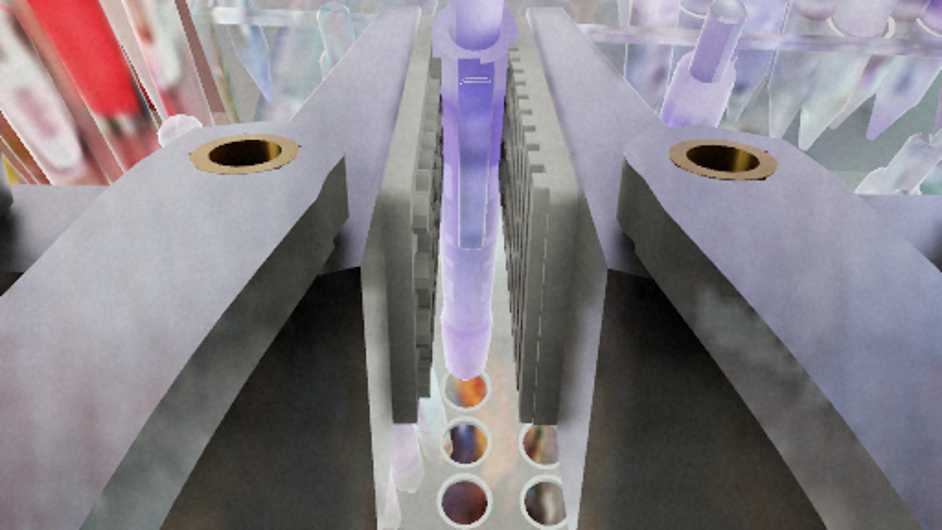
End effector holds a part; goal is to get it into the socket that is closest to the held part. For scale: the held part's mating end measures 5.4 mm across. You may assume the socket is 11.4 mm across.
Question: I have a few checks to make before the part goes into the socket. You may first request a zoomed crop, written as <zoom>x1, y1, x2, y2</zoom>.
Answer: <zoom>390, 300, 580, 490</zoom>
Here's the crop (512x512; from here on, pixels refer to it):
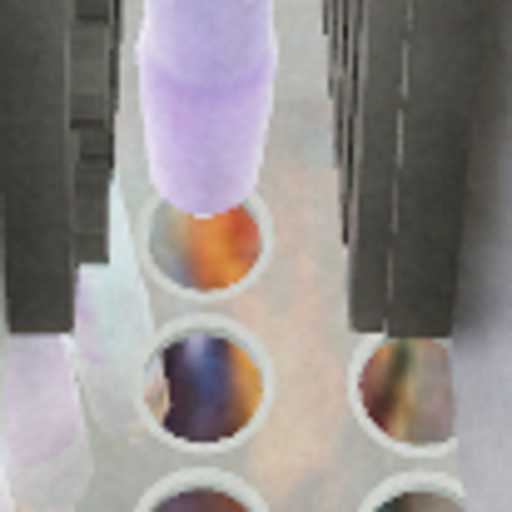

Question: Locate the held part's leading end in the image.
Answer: [203, 212]

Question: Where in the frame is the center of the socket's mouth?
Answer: [205, 235]

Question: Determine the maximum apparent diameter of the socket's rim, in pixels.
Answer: 117

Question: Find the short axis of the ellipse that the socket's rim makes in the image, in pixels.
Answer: 109

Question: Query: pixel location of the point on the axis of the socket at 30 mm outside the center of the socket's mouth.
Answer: [207, 104]

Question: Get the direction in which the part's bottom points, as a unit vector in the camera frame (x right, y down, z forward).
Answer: [-0.02, 0.43, 0.90]

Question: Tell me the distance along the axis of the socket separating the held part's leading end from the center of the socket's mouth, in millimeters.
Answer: 1

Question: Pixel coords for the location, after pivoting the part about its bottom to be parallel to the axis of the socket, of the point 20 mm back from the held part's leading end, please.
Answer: [204, 126]

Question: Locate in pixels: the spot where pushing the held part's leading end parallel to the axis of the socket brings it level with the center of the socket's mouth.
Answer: [202, 215]

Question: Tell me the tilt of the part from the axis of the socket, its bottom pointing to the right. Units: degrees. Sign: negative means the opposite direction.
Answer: 0

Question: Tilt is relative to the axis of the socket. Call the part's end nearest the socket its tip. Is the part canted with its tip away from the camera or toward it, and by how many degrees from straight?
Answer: Tip away from the camera, 6°

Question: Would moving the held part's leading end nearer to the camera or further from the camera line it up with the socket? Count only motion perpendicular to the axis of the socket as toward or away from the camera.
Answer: nearer

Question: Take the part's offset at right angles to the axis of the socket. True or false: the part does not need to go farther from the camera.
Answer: True
